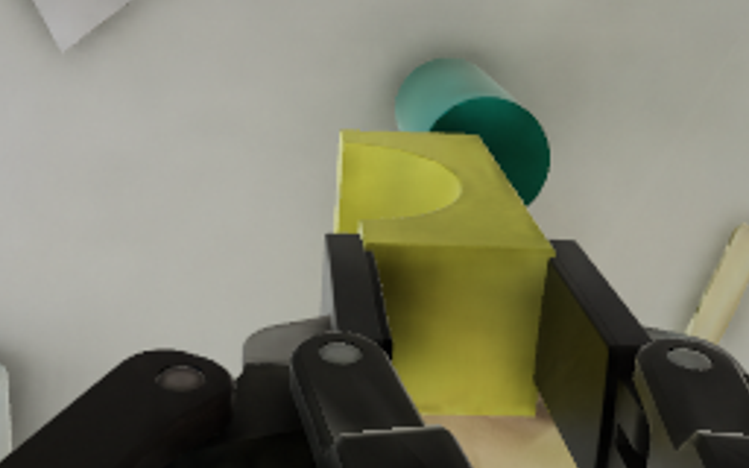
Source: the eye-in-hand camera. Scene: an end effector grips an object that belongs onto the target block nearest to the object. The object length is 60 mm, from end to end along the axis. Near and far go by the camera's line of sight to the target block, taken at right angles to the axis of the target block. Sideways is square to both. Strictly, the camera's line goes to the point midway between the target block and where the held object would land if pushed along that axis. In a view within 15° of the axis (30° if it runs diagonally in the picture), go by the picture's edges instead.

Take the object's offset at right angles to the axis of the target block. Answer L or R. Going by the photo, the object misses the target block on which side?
L
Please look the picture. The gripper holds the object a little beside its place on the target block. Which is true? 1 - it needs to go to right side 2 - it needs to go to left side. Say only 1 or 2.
1
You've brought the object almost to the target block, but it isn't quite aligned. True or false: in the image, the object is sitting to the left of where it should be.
True
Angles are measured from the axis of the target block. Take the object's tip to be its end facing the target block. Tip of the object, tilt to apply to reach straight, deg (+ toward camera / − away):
-4°
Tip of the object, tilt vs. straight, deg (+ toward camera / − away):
4°
